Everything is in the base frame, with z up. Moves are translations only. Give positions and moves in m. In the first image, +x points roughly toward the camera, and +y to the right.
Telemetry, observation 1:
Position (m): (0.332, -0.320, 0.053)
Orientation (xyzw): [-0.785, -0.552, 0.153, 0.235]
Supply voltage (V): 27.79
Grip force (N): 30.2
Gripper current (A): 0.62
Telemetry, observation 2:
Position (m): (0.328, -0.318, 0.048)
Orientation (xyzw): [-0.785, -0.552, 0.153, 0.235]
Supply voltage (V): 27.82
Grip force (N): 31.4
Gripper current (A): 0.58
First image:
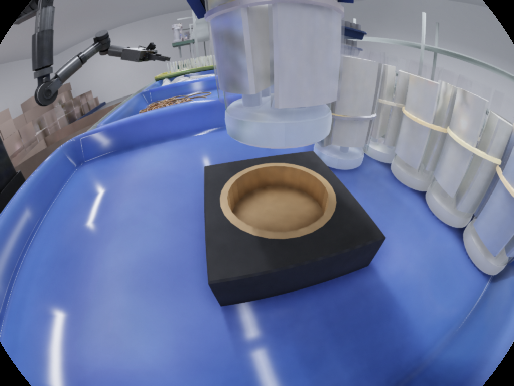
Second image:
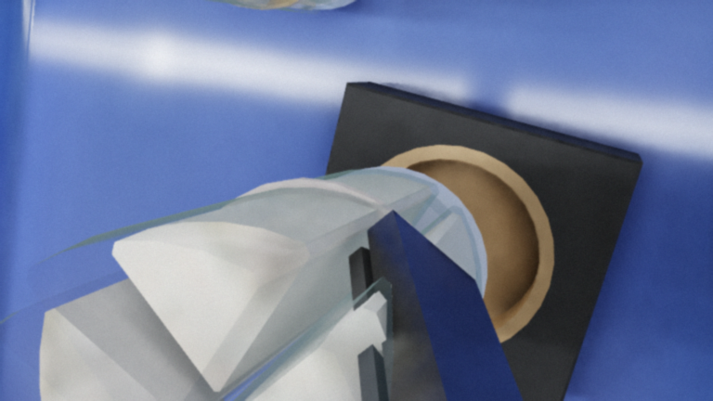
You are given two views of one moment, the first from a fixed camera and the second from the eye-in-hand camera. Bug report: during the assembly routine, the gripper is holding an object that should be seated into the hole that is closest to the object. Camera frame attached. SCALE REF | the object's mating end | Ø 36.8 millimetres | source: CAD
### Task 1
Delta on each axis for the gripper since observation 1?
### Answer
(-0.004, 0.002, -0.005)
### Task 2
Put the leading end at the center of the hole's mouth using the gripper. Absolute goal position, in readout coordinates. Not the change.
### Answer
(0.334, -0.318, 0.024)
